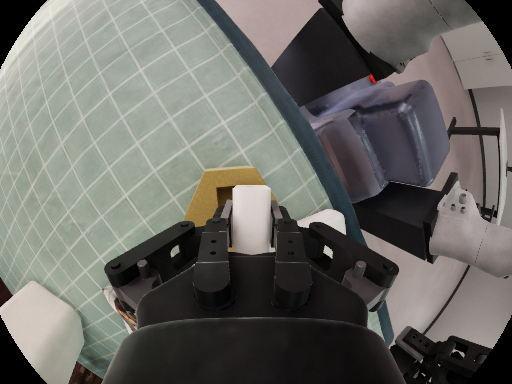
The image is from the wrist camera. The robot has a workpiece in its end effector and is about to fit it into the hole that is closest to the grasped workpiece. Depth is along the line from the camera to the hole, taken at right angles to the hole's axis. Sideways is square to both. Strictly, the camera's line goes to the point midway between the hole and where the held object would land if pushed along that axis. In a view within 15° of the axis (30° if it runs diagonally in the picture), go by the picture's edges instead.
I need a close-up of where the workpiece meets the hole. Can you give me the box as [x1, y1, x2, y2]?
[190, 160, 300, 270]
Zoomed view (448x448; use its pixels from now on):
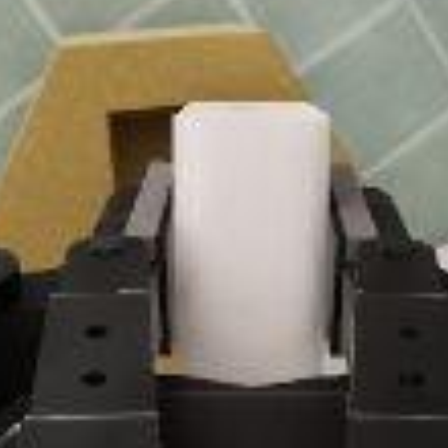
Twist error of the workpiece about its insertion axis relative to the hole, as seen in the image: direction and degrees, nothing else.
clockwise 4°
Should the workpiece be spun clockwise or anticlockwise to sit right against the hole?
anticlockwise
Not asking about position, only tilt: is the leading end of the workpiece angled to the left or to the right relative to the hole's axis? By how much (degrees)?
8° right
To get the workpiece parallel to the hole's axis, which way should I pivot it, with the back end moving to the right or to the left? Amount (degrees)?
8° right
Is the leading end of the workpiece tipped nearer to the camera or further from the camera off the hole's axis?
Further
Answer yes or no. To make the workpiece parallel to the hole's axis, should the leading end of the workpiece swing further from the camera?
No
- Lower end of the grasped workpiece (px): x=250, y=212
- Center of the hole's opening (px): x=177, y=215
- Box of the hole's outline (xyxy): [106, 100, 244, 324]
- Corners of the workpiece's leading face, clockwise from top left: x=201, y=101, x=301, y=102, x=298, y=316, x=202, y=316
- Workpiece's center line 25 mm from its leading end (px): x=250, y=237
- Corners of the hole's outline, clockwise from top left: x=106, y=111, x=229, y=100, x=244, y=309, x=129, y=324
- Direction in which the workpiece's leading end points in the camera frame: [-0.02, -0.09, 1.00]
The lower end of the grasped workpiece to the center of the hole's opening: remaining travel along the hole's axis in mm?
Hard to tell from this far: about 7 to 26 mm. A closer look would settle it.
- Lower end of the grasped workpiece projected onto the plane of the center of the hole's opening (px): x=240, y=199
